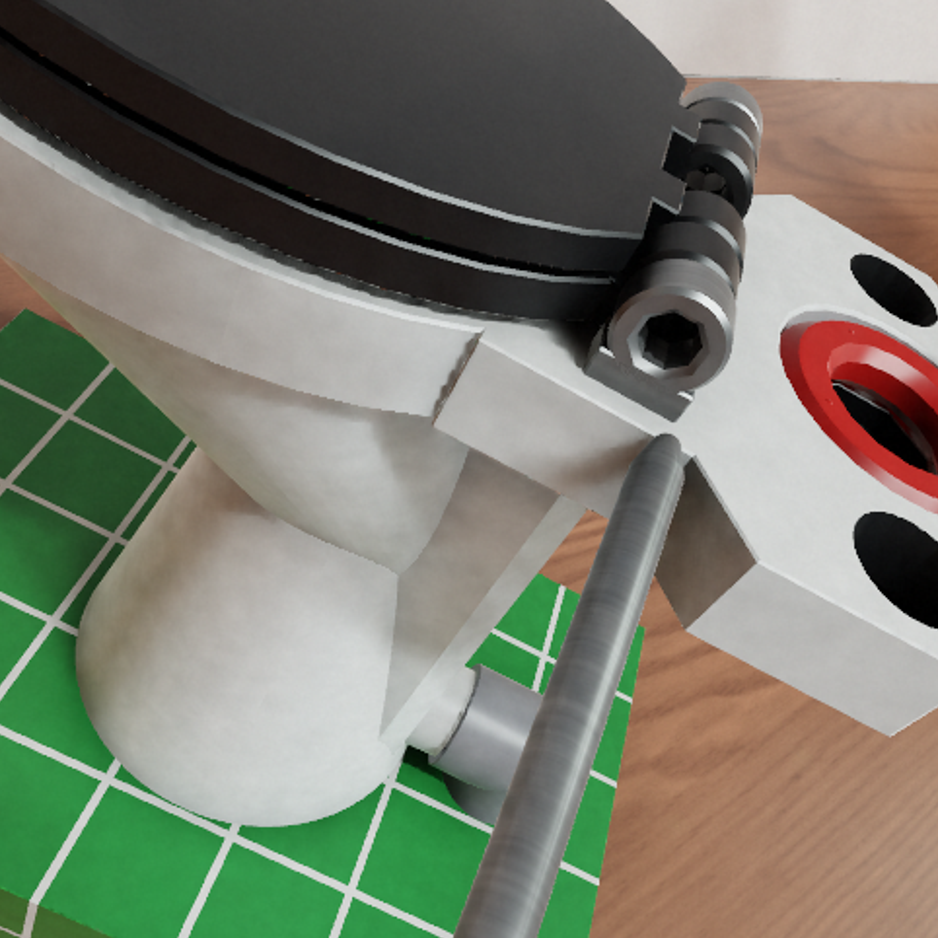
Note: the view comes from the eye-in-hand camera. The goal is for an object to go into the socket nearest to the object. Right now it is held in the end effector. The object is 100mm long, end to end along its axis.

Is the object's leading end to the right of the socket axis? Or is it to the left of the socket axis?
right
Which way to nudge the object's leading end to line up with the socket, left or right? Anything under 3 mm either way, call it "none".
none
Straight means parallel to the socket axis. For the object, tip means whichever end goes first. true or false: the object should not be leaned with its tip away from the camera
false
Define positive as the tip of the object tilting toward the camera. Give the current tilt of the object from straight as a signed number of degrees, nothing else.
4.5
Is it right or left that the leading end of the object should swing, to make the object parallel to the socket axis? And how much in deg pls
left, 5.2°
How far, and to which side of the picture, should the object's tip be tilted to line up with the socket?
5.2° to the left
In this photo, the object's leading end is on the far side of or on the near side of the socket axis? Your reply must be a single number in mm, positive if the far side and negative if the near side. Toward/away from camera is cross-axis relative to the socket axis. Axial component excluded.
10
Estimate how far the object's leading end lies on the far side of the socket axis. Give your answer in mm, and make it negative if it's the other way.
10
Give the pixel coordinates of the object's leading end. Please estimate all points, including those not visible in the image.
(668, 438)
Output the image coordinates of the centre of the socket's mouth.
(700, 197)
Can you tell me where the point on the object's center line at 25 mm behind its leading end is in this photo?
(610, 606)
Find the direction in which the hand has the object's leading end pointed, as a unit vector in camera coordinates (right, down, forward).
[0.35, -0.73, 0.58]
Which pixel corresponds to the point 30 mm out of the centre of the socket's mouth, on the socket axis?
(672, 318)
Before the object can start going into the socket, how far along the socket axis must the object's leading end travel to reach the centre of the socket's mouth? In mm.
38 mm
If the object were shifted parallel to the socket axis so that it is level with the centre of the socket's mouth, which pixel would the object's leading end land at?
(702, 269)
